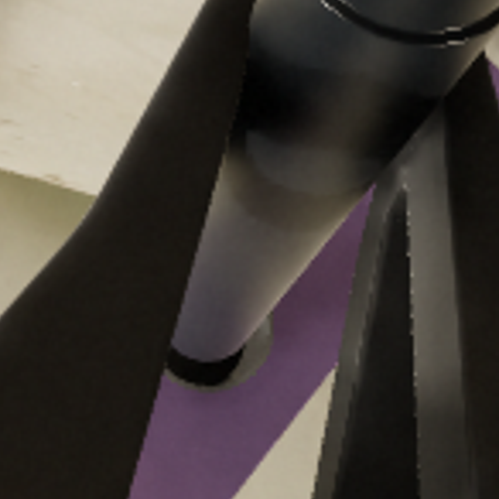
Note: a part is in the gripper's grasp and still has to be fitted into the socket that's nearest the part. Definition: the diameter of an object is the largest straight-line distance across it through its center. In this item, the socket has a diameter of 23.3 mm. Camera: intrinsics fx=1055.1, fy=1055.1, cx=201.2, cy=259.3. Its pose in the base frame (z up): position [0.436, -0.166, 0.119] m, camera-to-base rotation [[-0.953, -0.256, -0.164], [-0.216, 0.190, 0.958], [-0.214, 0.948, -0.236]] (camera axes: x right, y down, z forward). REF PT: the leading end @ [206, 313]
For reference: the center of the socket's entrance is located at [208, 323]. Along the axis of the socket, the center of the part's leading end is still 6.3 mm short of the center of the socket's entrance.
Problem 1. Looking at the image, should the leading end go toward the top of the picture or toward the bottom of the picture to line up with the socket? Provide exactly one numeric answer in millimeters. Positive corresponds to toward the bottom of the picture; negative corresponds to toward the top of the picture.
0.8

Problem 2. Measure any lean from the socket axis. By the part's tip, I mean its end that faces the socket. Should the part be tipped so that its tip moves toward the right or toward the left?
Its tip should move toward the left.

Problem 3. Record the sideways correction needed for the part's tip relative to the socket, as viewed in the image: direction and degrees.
Left, 6°

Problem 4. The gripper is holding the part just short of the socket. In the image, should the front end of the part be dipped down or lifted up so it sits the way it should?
up

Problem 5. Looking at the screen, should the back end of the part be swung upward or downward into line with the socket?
downward

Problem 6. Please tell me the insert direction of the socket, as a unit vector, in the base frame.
[0.00, 1.00, 0.00]

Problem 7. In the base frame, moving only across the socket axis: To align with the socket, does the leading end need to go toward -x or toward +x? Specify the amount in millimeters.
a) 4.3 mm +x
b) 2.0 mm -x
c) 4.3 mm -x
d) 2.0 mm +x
b
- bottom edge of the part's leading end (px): [206, 361]
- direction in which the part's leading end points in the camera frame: [-0.11, 0.26, 0.96]
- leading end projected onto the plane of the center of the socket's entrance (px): [198, 318]
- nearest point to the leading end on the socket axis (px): [216, 318]
